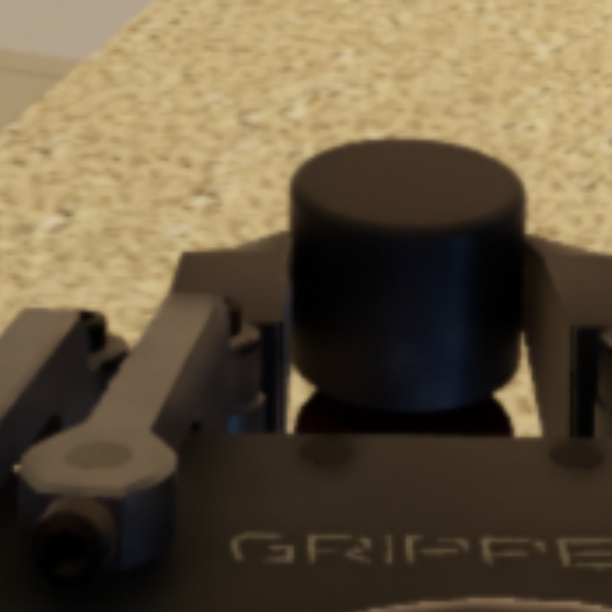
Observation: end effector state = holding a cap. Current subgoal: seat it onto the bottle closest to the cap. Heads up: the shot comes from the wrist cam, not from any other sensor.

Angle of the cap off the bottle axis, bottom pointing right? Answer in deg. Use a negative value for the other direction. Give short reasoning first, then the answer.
Bottom at (403, 348)
20 mm back along its center line: (406, 208)
If it were straight, that would be at (402, 214)
The difference has a component of 4.1 px right
At about 7.72 px/mm, that's 4.1 / 7.72 = 0.5 mm
Its top leans asin(0.5 / 20) = 1° that way, so its bottom points left
=> -1
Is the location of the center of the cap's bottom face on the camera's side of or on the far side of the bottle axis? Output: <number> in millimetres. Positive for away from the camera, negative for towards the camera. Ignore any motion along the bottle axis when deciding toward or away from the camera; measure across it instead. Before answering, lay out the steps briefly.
Bottom at (403, 348), bottle at (403, 425)
Gap along the axis ≈ 3.0 mm
Pushed straight on, it lands at (403, 368)
Its miss has a component of 56.7 px away from the camera
Scale that way ≈ 4.68 px/mm
Offset = 56.7 / 4.68 = 12.1 mm
=> 12.1
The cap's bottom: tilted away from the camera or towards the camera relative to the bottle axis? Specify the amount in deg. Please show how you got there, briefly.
Bottom at (403, 348)
20 mm back along its center line: (406, 208)
If it were straight, that would be at (402, 214)
The difference has a component of 6.7 px away from the camera
At about 3.87 px/mm, that's 6.7 / 3.87 = 1.7 mm
Its top leans asin(1.7 / 20) = 5° that way, so its bottom points towards the camera
=> Towards, 5°
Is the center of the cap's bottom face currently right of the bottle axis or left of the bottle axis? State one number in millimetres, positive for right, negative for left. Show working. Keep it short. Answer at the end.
Bottom at (403, 348), bottle at (403, 425)
Gap along the axis ≈ 3.0 mm
Pushed straight on, it lands at (403, 368)
Its miss has a component of 0.9 px right
Scale that way ≈ 7.72 px/mm
Offset = 0.9 / 7.72 = 0.1 mm
=> 0.1
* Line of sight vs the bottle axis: 54°
